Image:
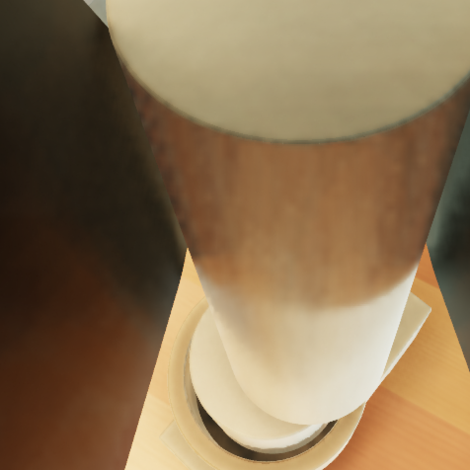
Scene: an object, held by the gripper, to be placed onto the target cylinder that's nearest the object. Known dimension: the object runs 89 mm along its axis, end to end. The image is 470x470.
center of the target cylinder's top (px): [268, 353]
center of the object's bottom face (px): [308, 339]
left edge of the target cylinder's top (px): [188, 353]
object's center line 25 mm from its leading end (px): [307, 289]
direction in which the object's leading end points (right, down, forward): [0.01, 0.57, 0.82]

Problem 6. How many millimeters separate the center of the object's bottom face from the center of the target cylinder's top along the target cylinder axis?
Unclear when looking along the axis: roughly 0 to 14 mm. A side view would help.
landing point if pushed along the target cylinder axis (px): [308, 342]
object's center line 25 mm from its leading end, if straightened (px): [308, 301]

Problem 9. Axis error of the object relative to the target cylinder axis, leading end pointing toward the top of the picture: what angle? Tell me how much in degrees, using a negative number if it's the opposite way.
-4

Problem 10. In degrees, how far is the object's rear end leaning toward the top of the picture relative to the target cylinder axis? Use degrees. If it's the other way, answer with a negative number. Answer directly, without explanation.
4

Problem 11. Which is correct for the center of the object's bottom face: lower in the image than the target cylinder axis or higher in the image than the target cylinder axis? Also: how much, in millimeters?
1.9 mm higher

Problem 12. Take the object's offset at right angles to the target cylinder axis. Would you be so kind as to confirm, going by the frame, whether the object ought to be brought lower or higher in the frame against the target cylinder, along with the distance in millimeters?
Lower, 1.9 mm

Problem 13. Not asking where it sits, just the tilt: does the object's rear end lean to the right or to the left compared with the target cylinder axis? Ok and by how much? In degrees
0°
